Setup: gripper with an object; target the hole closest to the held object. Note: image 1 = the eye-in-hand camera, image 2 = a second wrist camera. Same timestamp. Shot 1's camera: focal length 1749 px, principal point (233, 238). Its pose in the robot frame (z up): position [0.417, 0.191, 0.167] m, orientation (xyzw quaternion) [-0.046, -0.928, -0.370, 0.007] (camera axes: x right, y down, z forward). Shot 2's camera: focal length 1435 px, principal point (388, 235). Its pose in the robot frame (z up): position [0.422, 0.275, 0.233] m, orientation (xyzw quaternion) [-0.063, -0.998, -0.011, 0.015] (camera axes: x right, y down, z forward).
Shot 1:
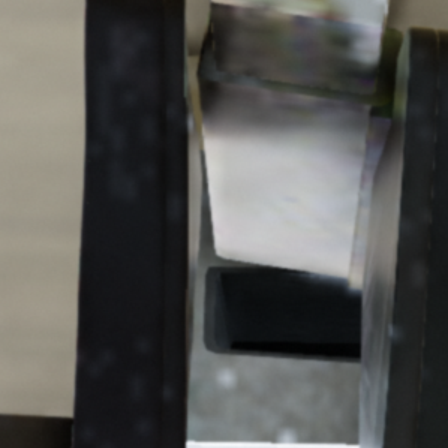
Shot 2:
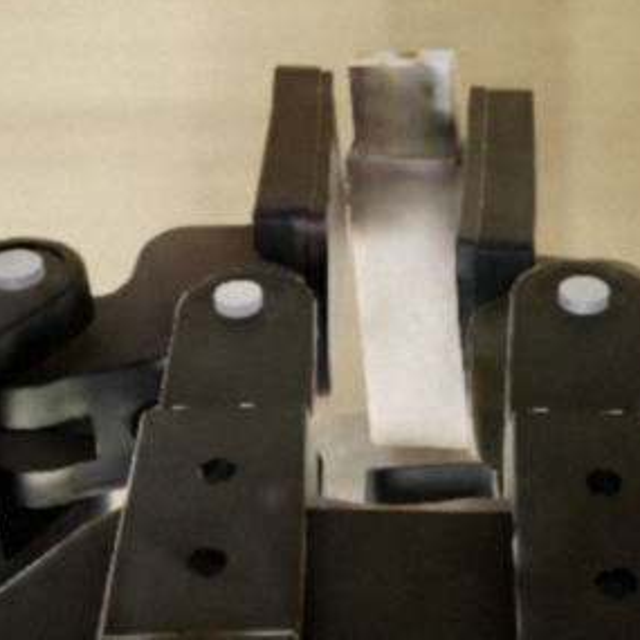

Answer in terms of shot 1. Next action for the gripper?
Turn the object 8° counterclockwise, as seen from its rear end. Shift the object 6.2 mm closer to the camera. Then push it straight in.
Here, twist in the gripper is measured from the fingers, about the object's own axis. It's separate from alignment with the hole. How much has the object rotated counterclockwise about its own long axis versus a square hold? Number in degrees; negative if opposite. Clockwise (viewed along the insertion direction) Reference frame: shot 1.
-8
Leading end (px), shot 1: (295, 243)
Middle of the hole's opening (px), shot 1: (297, 314)
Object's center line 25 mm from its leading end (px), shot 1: (298, 146)
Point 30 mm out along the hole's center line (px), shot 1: (293, 221)
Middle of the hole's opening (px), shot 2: (434, 488)
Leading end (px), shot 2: (430, 437)
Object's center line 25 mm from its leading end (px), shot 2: (418, 273)
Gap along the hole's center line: 3.3 mm
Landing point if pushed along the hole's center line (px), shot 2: (432, 456)
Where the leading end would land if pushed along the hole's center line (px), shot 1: (296, 253)
